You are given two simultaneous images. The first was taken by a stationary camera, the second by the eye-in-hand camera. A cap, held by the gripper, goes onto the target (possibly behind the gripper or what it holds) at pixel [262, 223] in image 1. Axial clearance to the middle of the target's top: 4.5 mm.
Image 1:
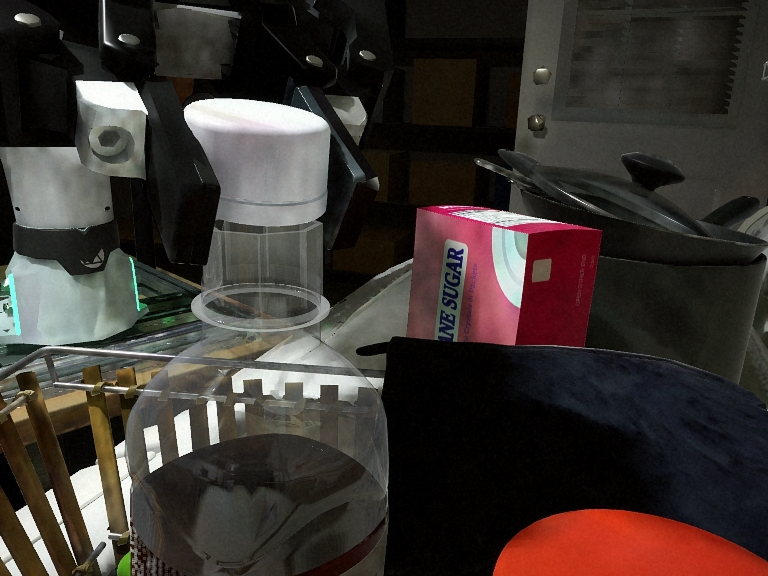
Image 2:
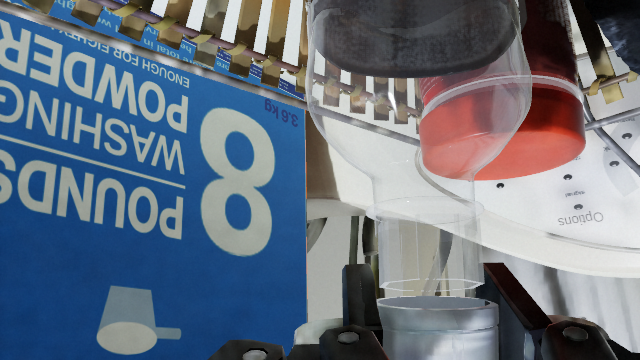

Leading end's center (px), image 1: [255, 200]
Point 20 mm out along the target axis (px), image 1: [260, 130]
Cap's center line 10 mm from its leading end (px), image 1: [257, 157]
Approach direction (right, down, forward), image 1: [-0.03, 0.96, 0.28]
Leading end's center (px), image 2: [432, 301]
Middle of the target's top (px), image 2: [429, 285]
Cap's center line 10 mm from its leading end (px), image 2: [433, 343]
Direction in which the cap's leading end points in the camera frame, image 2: [0.00, -1.00, 0.09]
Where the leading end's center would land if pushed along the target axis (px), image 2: [431, 283]
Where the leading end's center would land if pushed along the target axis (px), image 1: [255, 220]

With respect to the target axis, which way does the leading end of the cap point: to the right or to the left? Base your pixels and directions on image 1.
Left

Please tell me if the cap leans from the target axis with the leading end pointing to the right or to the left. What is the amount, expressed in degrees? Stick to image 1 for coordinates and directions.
5 deg left

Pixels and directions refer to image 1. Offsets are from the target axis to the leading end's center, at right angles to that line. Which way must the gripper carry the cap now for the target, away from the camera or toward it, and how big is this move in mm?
Toward the camera, 3.3 mm.

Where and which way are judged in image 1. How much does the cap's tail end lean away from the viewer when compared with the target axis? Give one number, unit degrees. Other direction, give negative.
-11

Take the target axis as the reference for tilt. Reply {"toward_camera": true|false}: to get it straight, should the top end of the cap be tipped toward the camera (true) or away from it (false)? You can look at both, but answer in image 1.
{"toward_camera": false}
